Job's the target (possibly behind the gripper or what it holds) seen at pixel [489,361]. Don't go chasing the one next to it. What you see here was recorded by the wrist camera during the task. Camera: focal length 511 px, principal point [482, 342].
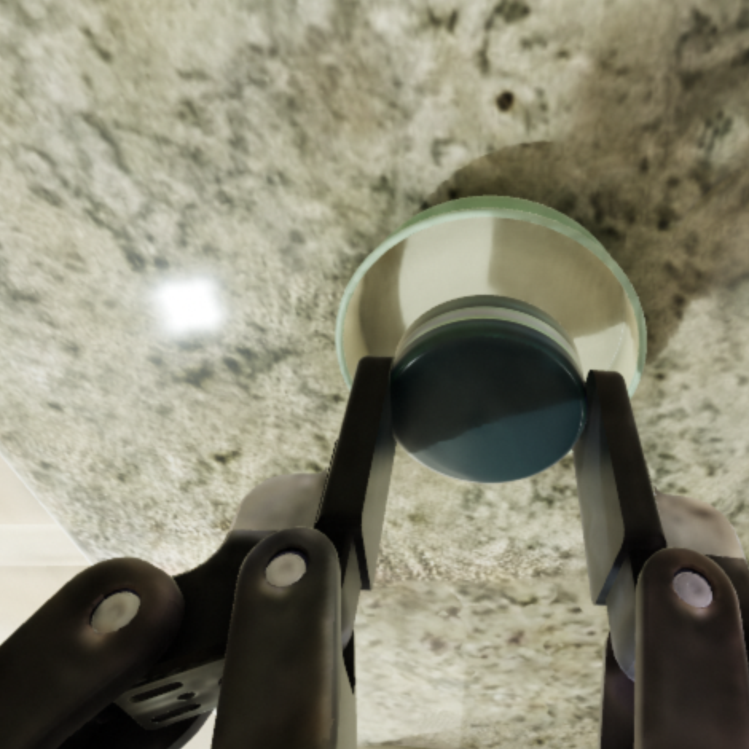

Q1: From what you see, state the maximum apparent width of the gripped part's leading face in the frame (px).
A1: 187 px

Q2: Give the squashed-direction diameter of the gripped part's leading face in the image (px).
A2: 149 px

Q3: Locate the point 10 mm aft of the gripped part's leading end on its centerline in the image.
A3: [485, 406]

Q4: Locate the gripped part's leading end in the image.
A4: [486, 375]

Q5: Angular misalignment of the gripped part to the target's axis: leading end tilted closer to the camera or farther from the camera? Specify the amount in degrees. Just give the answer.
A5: closer, 1°

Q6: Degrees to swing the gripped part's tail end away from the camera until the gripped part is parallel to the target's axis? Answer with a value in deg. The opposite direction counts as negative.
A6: -1

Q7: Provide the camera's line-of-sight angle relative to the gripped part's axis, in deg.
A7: 38°

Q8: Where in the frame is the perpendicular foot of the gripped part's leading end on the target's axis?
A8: [487, 388]

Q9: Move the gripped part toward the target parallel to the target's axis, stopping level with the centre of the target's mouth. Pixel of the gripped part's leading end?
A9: [488, 348]

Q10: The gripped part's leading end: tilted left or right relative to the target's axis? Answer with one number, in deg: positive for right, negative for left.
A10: 0

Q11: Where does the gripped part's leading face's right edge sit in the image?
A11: [580, 380]

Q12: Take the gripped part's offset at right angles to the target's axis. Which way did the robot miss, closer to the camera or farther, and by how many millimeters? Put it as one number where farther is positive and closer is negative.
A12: -3.5 mm

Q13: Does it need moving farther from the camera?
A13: Yes.
